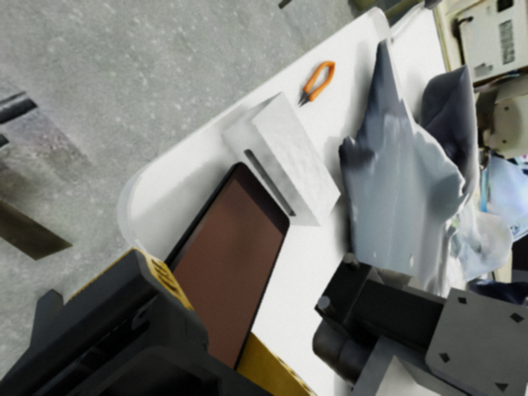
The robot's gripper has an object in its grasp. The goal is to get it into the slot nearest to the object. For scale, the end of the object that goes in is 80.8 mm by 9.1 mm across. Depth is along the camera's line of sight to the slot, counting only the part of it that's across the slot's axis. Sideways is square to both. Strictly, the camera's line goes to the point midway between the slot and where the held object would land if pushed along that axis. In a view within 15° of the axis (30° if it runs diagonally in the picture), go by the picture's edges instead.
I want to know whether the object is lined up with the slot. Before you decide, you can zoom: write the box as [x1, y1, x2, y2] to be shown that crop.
[60, 106, 350, 396]
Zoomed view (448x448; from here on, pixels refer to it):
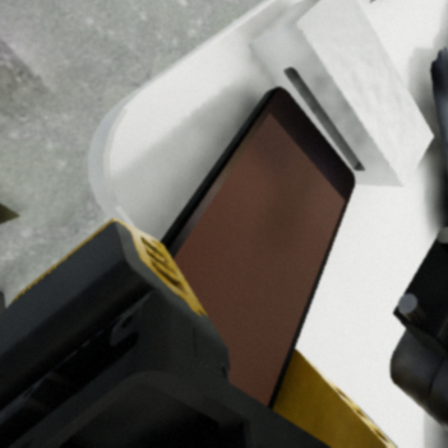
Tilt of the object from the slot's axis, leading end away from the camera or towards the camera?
Away
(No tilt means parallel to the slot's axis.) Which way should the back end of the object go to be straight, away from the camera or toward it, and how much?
Away from the camera, 10 degrees.
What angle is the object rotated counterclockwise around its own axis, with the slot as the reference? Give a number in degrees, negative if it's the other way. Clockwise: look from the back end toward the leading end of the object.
0
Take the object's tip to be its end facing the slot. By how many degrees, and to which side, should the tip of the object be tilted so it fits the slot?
9° to the right
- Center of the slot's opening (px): (326, 123)
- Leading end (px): (317, 134)
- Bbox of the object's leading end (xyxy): [274, 84, 356, 176]
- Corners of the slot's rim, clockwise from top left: (282, 69), (293, 66), (366, 170), (354, 170)
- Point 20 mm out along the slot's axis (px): (308, 146)
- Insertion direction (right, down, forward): [0.53, -0.68, 0.50]
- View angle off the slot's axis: 57°
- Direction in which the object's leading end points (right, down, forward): [0.35, -0.69, 0.64]
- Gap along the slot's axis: 10 mm
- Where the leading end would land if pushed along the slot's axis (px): (326, 123)
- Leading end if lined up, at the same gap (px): (317, 134)
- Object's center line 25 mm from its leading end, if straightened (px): (293, 164)
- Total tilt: 13°
